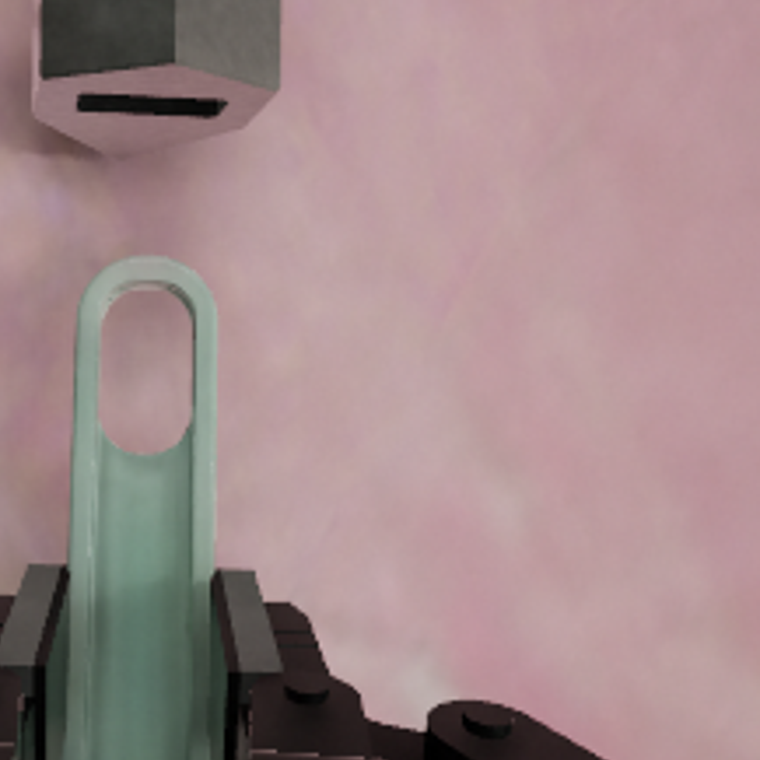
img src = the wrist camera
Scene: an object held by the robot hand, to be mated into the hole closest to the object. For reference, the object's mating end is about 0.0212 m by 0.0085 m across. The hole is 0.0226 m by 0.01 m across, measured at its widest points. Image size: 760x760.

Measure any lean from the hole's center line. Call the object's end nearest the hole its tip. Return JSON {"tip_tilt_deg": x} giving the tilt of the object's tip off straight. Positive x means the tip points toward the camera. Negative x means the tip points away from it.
{"tip_tilt_deg": -2}

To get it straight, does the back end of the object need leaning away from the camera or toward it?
Away from the camera

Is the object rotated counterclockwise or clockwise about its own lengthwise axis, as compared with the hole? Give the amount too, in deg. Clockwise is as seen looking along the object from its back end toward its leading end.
9° counterclockwise

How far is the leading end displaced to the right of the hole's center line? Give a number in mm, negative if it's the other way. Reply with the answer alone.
-0.2

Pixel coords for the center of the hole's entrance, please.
[150, 105]

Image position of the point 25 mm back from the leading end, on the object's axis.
[144, 426]

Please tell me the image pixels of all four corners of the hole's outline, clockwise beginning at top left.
[79, 92], [231, 100], [216, 118], [73, 111]

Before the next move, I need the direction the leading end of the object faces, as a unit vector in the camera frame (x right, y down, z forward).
[0.02, -1.00, 0.02]

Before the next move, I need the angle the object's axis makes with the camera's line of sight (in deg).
80

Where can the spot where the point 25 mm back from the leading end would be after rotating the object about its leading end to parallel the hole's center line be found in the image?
[146, 426]

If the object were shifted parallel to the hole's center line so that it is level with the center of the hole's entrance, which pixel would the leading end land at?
[149, 99]
